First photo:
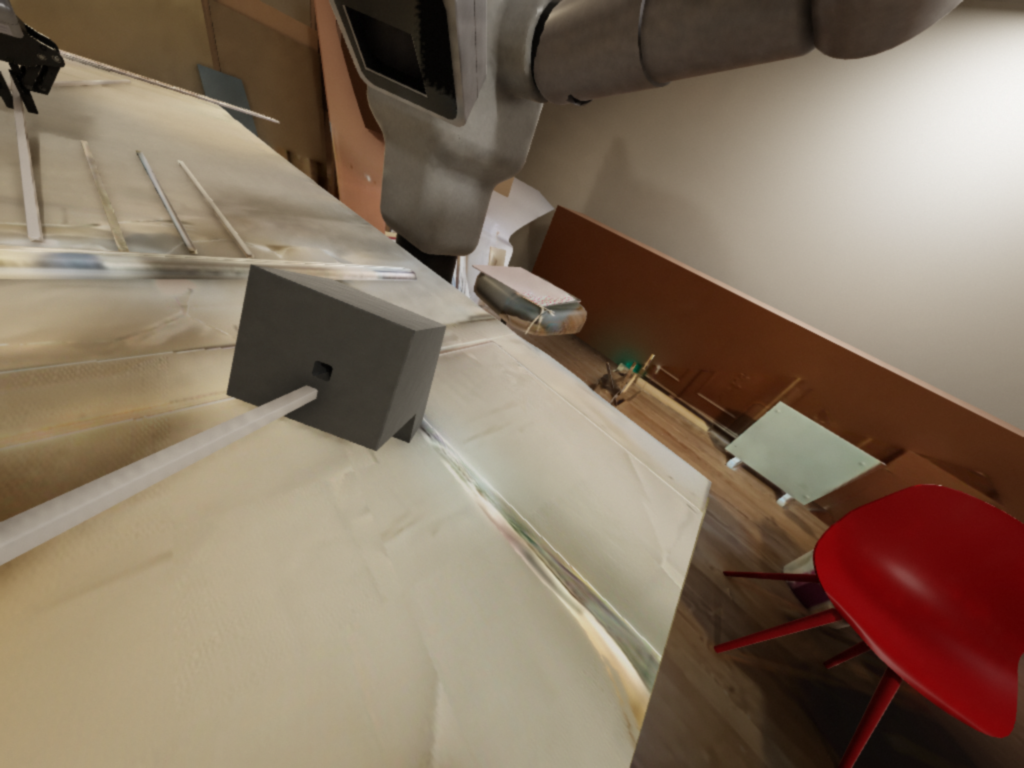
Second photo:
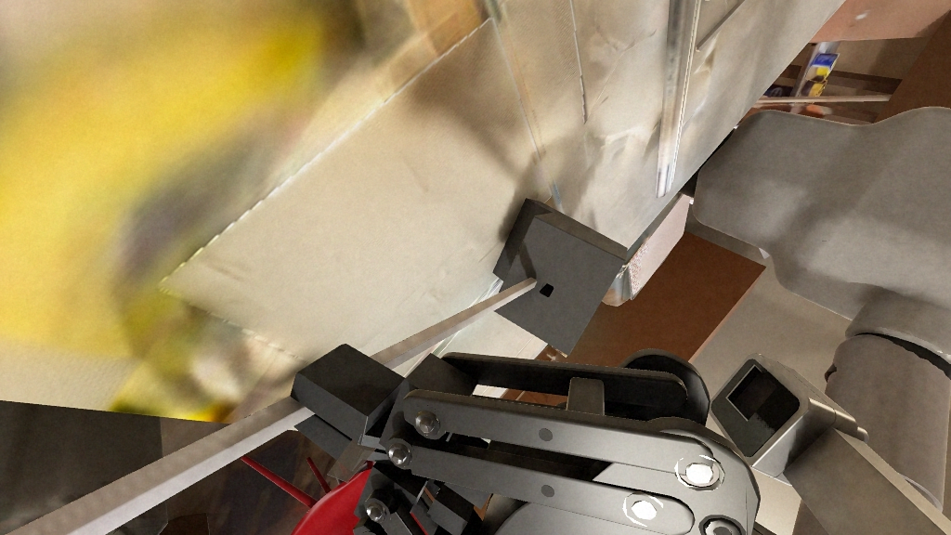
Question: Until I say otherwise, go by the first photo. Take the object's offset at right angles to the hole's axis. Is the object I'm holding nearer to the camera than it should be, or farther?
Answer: It's farther than it should be.

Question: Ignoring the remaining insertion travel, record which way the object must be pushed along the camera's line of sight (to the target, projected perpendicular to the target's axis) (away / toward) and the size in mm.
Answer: Toward, 6.5 mm

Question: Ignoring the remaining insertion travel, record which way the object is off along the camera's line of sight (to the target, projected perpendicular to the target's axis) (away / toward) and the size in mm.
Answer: Away, 6.5 mm

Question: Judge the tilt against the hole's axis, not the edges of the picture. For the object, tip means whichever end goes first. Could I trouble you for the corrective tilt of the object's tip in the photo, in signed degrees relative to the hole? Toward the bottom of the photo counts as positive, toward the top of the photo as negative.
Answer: +4°

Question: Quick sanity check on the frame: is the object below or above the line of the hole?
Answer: Below

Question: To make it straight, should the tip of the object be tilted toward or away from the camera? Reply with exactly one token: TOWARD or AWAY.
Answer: AWAY
